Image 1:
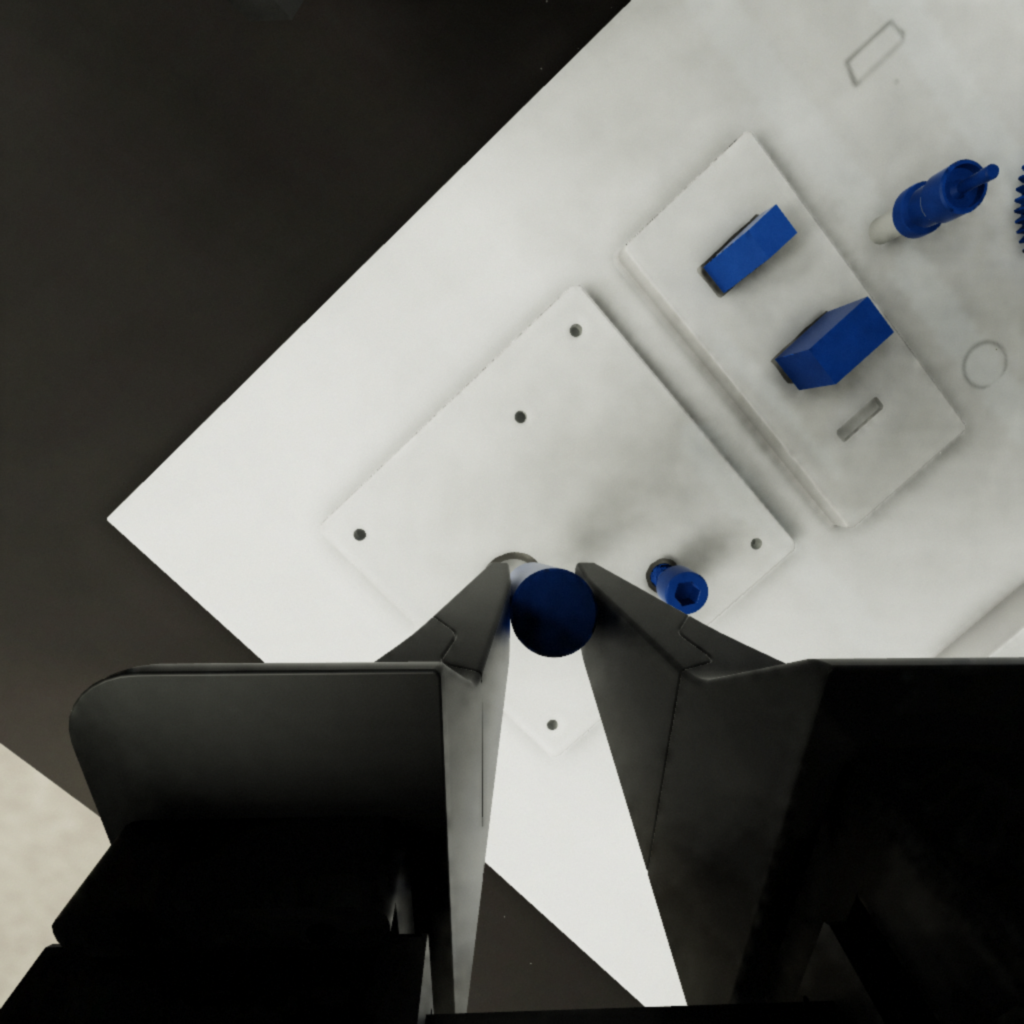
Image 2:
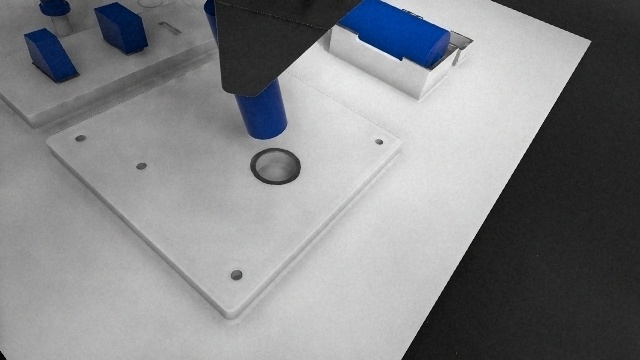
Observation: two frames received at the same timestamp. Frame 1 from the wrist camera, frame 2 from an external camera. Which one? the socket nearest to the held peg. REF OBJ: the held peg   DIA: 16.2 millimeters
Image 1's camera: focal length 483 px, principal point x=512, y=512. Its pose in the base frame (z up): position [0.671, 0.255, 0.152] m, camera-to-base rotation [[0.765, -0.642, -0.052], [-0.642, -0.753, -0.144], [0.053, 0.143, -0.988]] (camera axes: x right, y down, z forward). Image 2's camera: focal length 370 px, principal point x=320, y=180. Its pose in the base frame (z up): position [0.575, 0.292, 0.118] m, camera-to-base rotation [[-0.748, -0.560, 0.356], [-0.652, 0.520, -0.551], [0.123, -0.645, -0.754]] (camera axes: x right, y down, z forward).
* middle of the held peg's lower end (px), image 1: x=532, y=590
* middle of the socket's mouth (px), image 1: x=513, y=585
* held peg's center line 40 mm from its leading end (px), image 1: x=548, y=607
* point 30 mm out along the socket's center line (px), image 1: x=519, y=618
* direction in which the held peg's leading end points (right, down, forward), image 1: [-0.04, 0.08, 1.00]
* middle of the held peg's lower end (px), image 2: x=267, y=125
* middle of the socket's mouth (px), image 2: x=276, y=165
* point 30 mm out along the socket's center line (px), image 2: x=279, y=109
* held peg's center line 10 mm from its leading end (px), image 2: x=261, y=105
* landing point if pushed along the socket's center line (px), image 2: x=266, y=158
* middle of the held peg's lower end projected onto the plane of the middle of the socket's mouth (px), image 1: x=527, y=573
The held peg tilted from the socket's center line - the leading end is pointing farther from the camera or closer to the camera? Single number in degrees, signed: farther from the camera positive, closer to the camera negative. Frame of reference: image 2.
2
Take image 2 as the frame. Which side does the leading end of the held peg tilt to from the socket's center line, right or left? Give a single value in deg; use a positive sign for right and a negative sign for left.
13
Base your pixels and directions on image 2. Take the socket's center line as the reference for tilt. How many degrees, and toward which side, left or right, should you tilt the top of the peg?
13 degrees, right
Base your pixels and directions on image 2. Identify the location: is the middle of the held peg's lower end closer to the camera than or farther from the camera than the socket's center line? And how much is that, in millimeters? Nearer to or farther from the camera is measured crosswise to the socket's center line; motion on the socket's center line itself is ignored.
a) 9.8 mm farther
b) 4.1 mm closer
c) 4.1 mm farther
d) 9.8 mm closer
c
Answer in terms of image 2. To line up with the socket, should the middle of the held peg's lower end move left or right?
right
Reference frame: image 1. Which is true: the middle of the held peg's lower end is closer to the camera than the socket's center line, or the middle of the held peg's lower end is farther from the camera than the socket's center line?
closer
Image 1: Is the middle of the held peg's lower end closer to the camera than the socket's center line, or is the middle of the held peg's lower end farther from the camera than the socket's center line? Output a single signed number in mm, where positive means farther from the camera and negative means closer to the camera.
-2.6
